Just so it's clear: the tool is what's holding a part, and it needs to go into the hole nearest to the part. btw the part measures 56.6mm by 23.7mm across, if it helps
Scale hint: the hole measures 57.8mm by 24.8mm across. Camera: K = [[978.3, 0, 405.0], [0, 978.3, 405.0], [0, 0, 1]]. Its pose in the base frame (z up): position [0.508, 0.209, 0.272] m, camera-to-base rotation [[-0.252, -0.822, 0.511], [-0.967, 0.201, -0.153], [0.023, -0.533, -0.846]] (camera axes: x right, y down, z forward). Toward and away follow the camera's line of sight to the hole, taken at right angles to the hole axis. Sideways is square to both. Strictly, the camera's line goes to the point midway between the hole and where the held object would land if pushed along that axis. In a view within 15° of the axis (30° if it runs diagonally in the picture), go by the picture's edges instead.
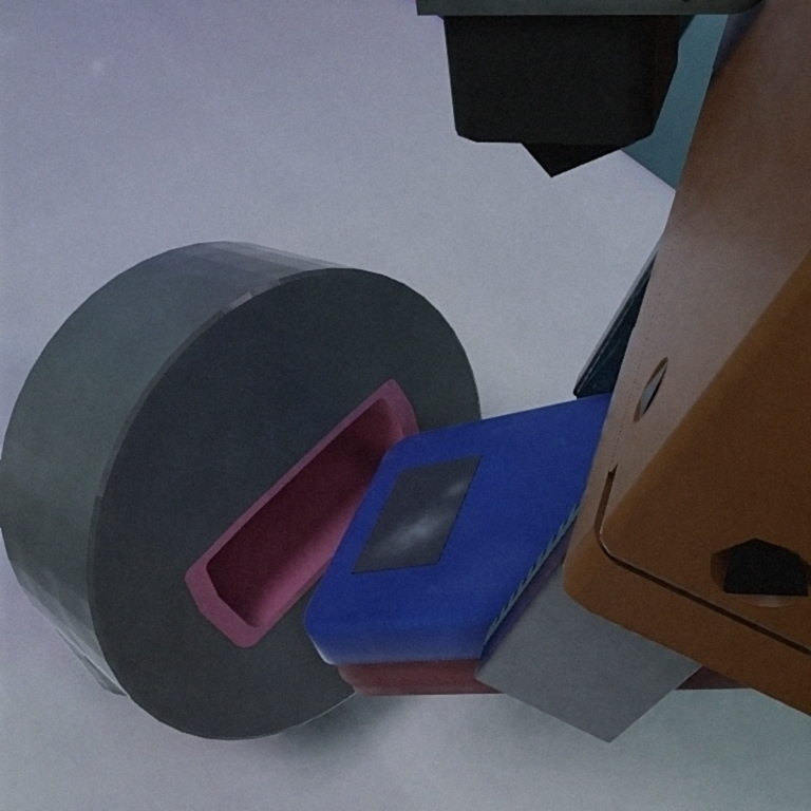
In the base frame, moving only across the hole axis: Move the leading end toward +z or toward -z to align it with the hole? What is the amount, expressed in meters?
0.0033 m +z
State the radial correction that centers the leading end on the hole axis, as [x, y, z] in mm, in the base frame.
[3.2, -1.6, 3.3]
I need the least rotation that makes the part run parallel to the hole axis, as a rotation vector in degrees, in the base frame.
[-1, -17, -21]
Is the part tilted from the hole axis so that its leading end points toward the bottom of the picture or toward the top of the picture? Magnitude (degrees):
27 degrees down
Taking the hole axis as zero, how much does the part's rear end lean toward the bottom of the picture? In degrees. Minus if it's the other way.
-27
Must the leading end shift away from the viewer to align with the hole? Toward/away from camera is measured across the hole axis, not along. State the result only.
no
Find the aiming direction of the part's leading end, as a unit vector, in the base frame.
[0.34, 0.72, -0.61]
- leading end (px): [369, 562]
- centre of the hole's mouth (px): [318, 512]
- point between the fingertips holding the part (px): [594, 530]
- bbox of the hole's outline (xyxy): [206, 402, 411, 624]
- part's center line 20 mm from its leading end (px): [446, 552]
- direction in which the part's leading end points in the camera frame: [-0.79, 0.19, 0.58]
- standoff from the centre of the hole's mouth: 0.0183 m
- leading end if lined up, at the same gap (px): [373, 540]
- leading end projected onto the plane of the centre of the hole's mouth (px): [315, 532]
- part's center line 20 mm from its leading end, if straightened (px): [436, 598]
